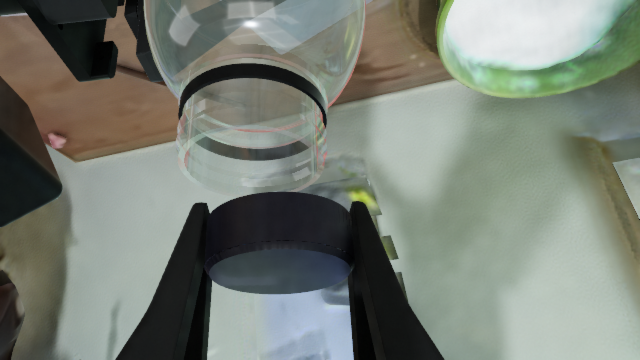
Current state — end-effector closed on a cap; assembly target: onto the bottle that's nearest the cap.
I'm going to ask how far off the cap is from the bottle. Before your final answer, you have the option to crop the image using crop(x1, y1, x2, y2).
crop(50, 0, 410, 360)
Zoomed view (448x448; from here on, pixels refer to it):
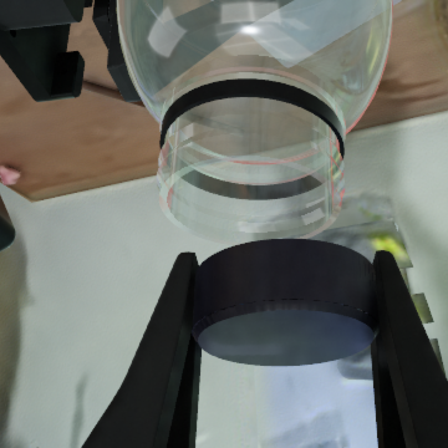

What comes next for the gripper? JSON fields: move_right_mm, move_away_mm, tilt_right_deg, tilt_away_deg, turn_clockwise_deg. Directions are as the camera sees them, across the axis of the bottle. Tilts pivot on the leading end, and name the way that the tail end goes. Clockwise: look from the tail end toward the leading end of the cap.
{"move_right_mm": -7.6, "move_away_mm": -14.3, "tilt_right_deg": -1, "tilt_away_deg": 1, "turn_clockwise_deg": 0}
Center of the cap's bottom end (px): (286, 279)
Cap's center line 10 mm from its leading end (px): (286, 323)
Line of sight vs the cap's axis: 66 degrees
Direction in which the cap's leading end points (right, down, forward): [-0.05, -0.88, 0.48]
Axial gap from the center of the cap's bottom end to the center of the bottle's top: 9.6 mm
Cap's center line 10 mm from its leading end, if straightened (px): (285, 323)
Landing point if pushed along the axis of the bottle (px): (286, 240)
